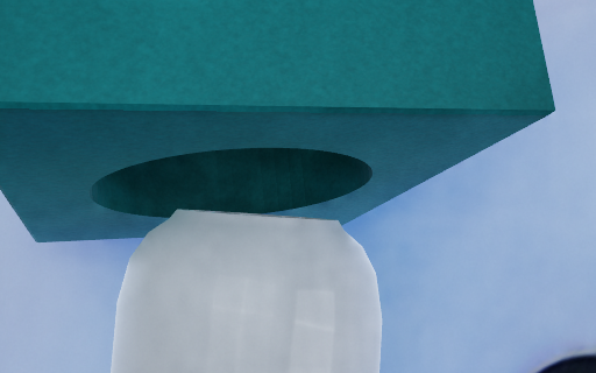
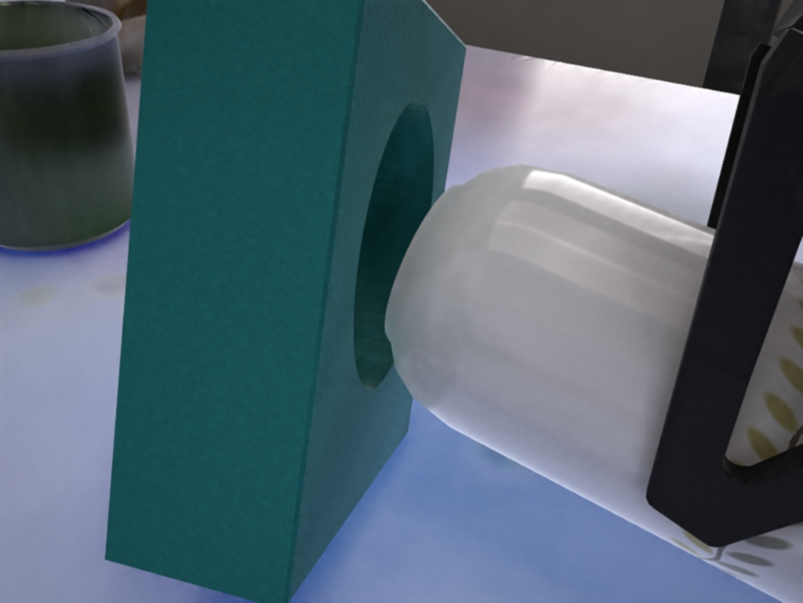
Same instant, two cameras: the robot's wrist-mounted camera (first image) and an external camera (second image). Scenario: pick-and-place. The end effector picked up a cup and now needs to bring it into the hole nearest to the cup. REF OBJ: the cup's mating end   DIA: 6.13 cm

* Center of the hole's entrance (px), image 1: (234, 190)
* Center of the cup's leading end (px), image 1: (258, 214)
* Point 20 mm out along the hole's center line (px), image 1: (241, 276)
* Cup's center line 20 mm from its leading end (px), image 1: (252, 299)
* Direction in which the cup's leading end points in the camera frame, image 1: [0.07, -1.00, 0.04]
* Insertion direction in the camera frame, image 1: [-0.10, -0.97, 0.23]
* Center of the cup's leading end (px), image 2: (425, 263)
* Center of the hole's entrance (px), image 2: (399, 247)
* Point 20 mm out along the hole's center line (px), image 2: (488, 262)
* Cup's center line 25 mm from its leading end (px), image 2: (525, 308)
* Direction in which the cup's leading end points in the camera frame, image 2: [-0.88, -0.42, 0.25]
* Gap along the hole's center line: 5.4 mm
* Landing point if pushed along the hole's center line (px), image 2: (403, 259)
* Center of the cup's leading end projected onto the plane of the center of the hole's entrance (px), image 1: (256, 192)
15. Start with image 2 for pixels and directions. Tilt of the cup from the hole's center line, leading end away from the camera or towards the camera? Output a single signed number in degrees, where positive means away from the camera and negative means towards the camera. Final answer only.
4
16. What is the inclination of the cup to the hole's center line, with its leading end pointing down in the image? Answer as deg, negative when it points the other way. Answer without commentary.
-14
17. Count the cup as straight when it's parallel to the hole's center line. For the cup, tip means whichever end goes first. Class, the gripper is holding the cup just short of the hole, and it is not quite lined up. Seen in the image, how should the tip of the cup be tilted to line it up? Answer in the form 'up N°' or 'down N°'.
down 14°
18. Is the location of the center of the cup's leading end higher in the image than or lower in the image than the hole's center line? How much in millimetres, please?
2.5 mm lower
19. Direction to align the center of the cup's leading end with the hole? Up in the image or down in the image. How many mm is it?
2.5 mm up
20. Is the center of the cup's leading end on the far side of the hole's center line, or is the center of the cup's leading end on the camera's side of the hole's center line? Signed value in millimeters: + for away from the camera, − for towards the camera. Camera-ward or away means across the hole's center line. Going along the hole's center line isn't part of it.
6.2
